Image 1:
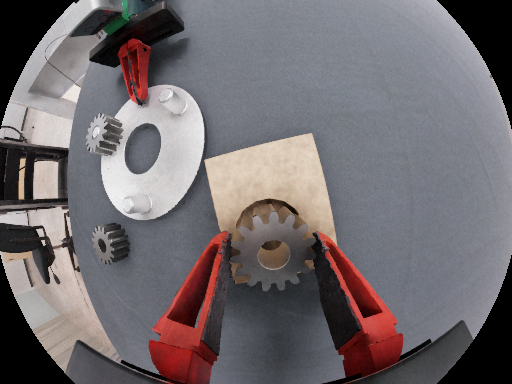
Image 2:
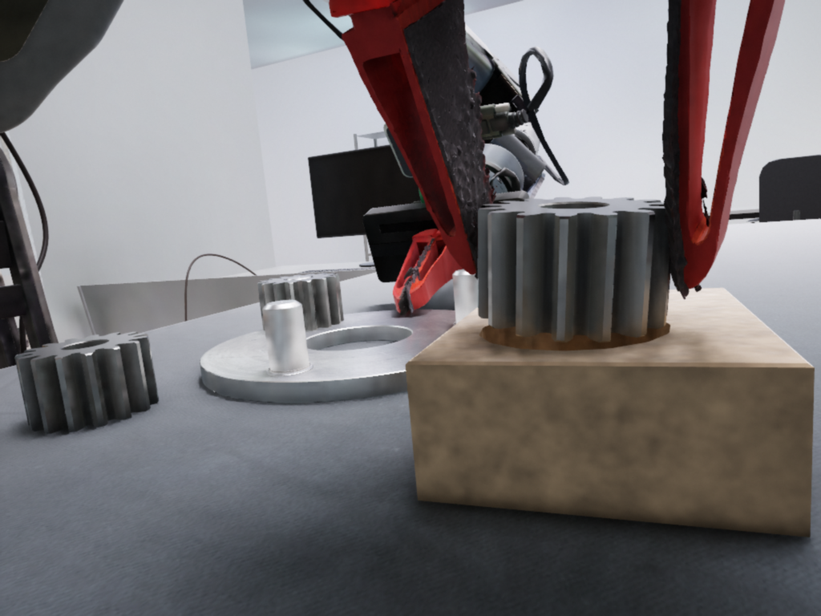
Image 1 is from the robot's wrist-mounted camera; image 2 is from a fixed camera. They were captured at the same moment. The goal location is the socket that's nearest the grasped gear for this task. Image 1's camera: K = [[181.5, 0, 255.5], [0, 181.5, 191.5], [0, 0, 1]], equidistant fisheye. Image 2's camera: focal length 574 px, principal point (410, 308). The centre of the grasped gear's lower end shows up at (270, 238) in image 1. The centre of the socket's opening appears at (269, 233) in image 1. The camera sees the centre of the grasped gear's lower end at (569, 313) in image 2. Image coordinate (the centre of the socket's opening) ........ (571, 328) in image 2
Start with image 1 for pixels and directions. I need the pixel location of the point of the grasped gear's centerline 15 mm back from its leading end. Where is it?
(272, 247)
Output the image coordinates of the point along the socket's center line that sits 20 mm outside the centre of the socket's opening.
(268, 242)
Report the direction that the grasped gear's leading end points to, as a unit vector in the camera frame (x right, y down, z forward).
[0.01, -0.06, 1.00]
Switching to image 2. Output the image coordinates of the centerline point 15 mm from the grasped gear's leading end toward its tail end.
(571, 250)
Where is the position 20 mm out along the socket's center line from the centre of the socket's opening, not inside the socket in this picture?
(567, 244)
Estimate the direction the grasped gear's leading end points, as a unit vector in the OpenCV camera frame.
[0.04, 0.96, 0.27]
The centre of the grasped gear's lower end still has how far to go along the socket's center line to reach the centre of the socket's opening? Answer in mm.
3.9 mm
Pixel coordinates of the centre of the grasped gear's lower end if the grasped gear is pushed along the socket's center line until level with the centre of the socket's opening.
(569, 330)
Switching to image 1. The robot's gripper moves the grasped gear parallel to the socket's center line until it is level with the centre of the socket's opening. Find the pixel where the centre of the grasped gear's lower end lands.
(270, 237)
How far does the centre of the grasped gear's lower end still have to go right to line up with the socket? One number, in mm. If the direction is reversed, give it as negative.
-0.4
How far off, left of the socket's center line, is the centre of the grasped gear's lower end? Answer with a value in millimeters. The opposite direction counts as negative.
-0.4
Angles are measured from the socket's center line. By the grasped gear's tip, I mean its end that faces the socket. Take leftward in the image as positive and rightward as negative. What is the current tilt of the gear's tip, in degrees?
5.6°
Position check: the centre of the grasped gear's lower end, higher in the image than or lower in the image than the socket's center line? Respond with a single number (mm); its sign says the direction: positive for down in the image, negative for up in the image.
+2.2
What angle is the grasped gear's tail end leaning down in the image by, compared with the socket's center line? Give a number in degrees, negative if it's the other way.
+3.8
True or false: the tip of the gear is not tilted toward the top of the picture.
False
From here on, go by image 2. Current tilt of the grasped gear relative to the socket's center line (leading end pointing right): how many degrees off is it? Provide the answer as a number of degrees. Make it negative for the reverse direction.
-4.2
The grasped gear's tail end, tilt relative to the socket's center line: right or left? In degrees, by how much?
4.2 degrees right
